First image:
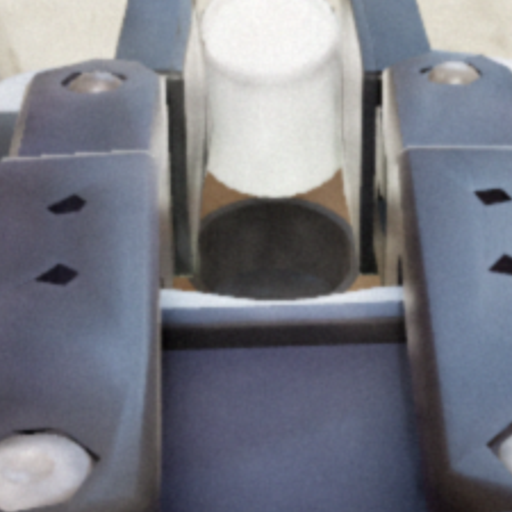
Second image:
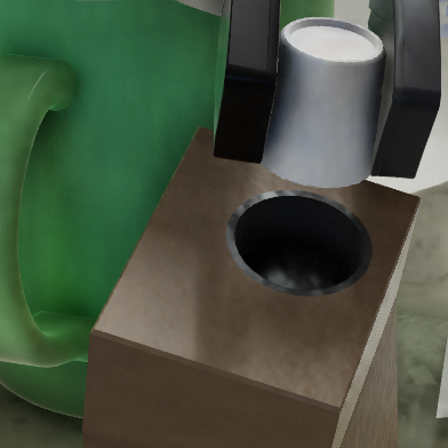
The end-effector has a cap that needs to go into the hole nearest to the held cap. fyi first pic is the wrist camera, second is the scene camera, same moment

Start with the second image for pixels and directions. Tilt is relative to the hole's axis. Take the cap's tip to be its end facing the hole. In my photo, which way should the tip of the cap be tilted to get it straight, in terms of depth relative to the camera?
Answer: Away from the camera
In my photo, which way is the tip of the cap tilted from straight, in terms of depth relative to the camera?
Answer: Toward the camera
